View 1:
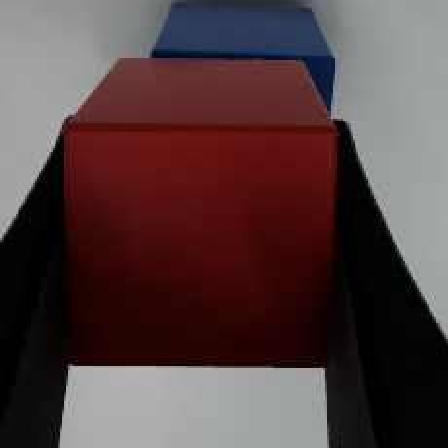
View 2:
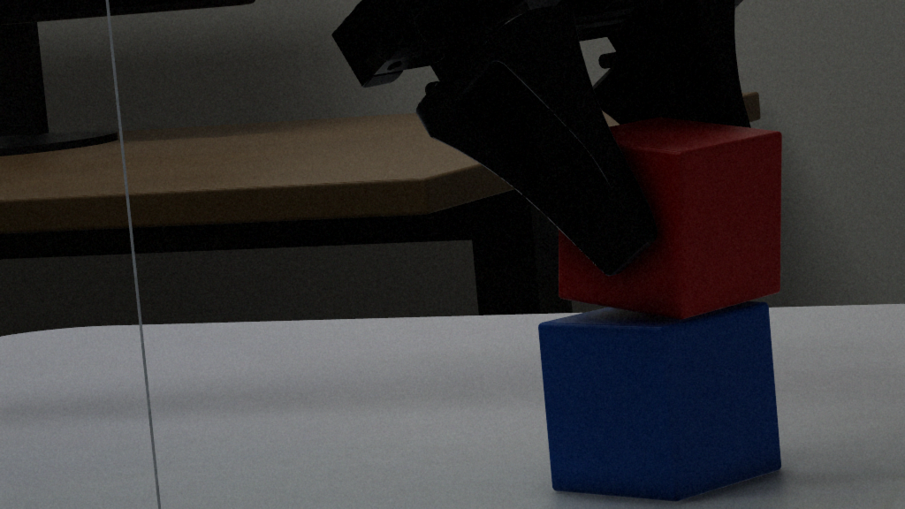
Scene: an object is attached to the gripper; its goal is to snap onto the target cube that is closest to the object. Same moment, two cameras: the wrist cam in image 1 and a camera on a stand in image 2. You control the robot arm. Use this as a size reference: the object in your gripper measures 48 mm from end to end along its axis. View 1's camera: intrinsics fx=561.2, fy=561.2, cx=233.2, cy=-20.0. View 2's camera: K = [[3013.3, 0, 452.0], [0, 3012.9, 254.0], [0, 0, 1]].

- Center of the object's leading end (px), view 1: (209, 144)
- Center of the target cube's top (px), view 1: (238, 139)
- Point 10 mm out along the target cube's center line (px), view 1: (238, 159)
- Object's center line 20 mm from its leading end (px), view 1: (206, 178)
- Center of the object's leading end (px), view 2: (669, 296)
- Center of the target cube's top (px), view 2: (653, 312)
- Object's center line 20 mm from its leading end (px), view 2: (670, 229)
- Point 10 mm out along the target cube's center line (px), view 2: (650, 278)
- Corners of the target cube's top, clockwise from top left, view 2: (535, 322), (644, 297), (770, 301), (662, 327)
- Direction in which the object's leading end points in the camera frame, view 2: [0.01, 0.98, 0.20]
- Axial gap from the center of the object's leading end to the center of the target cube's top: 0.0035 m
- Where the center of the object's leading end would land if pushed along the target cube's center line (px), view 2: (670, 307)
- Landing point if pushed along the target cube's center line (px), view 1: (210, 137)
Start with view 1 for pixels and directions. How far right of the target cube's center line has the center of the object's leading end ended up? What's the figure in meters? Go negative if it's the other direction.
-0.0078
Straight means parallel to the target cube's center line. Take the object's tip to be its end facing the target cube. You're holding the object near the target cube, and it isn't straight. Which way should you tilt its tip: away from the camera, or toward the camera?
toward
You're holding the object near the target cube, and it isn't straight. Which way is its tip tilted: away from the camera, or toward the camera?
away
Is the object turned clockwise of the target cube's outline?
No.
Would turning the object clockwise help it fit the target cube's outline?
Yes.
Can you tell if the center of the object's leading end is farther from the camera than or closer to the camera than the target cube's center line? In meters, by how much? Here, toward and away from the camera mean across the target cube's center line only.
0.0002 m closer
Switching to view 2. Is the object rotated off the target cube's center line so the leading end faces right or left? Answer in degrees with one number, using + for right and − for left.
-5
